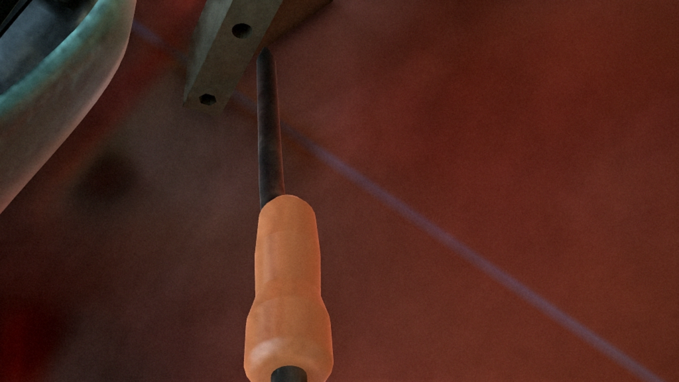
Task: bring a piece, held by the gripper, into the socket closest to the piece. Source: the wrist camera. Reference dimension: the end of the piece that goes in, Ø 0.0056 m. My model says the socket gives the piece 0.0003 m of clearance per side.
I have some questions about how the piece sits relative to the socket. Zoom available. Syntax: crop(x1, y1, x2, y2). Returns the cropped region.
crop(170, 20, 320, 170)
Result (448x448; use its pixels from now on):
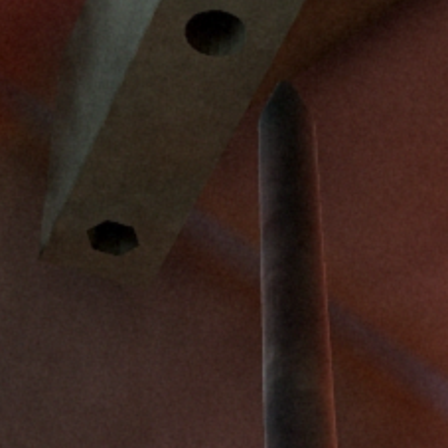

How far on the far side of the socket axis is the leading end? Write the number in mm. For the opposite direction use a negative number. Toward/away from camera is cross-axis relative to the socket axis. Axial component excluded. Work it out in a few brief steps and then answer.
Leading end at [285, 89], socket at [216, 33]
Gap along the axis ≈ 4.4 mm
Pushed straight in, it lands at [286, 58]
Its miss has a component of 19.7 px away from the camera
Scale that way ≈ 7.34 px/mm
Offset = 19.7 / 7.34 = 2.7 mm
Final answer: 2.7

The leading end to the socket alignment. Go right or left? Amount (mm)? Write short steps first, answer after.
Leading end at [285, 89], socket at [216, 33]
Gap along the axis ≈ 4.4 mm
Pushed straight in, it lands at [286, 58]
Its miss has a component of 70.9 px right
Scale that way ≈ 9.92 px/mm
Offset = 70.9 / 9.92 = 7.1 mm
Final answer: left, 7.1 mm

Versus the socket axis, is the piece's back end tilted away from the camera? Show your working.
If it were straight, the piece would be seen about 45° from end-on
It's seen about 26° from end-on
Its back end leans 45 - 26 = 19° towards the camera, so its leading end points away from the camera
Final answer: no
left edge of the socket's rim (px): [184, 31]
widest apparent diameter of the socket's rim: 63 px
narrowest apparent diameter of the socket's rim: 46 px
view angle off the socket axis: 43 degrees
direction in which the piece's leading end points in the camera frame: [-0.09, -0.62, 0.78]
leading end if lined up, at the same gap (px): [214, 64]
